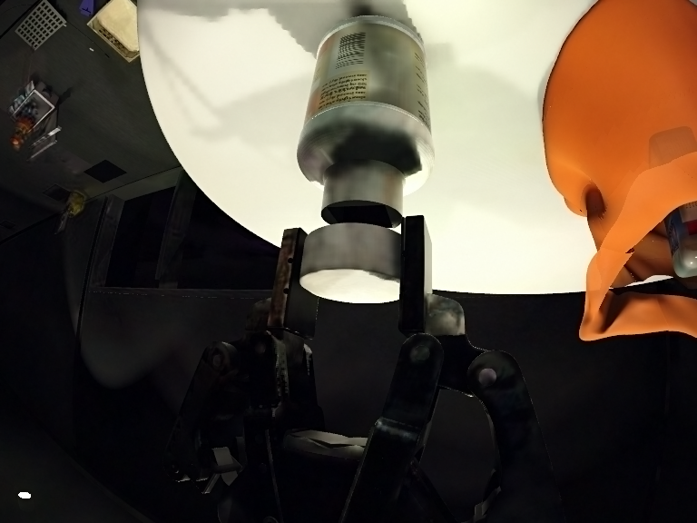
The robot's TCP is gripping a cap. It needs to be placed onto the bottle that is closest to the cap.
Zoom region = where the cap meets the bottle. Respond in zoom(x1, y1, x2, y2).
zoom(270, 150, 430, 310)
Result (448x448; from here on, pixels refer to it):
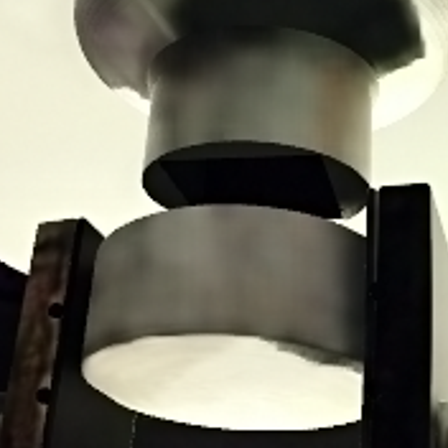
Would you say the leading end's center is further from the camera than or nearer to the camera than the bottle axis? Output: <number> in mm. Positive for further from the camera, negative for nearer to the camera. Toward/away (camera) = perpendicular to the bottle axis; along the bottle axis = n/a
0.0
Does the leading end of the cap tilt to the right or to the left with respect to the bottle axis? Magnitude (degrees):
0.1° left
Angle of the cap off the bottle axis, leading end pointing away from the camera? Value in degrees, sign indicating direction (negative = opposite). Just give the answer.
+6.5
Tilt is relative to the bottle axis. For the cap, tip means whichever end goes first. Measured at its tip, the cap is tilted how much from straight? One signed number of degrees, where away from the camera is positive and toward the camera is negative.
+6.5°
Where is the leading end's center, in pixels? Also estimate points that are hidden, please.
(246, 277)
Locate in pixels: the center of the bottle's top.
(255, 191)
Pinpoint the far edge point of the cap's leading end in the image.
(242, 330)
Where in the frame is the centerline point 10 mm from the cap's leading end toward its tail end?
(241, 350)
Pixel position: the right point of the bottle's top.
(371, 200)
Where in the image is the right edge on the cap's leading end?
(395, 288)
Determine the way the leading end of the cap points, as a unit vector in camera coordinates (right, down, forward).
[0.08, -0.93, 0.37]
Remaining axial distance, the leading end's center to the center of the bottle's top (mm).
12.1 mm
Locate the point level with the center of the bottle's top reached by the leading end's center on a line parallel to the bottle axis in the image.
(252, 191)
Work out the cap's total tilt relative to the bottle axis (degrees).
6.5
